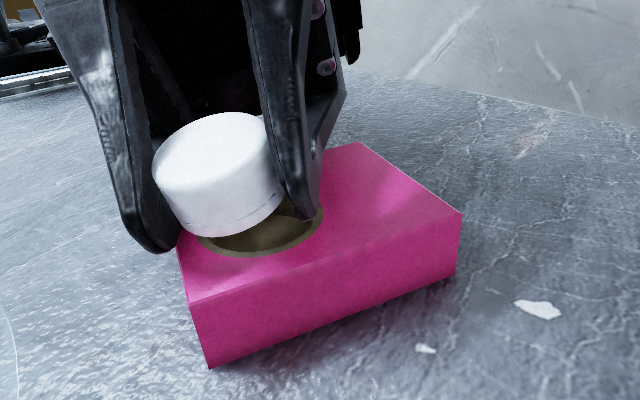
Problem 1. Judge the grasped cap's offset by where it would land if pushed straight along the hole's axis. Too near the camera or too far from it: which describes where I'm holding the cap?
Too near the camera.
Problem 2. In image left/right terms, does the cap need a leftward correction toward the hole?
No
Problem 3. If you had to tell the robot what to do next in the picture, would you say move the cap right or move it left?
I'd say move it right.
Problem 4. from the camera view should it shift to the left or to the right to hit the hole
to the right
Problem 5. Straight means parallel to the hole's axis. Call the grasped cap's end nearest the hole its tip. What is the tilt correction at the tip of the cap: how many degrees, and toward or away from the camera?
11° toward the camera
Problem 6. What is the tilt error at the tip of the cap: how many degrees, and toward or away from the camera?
11° away from the camera
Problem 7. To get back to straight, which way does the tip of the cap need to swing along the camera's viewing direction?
Toward the camera
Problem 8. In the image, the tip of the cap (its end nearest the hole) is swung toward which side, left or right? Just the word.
right
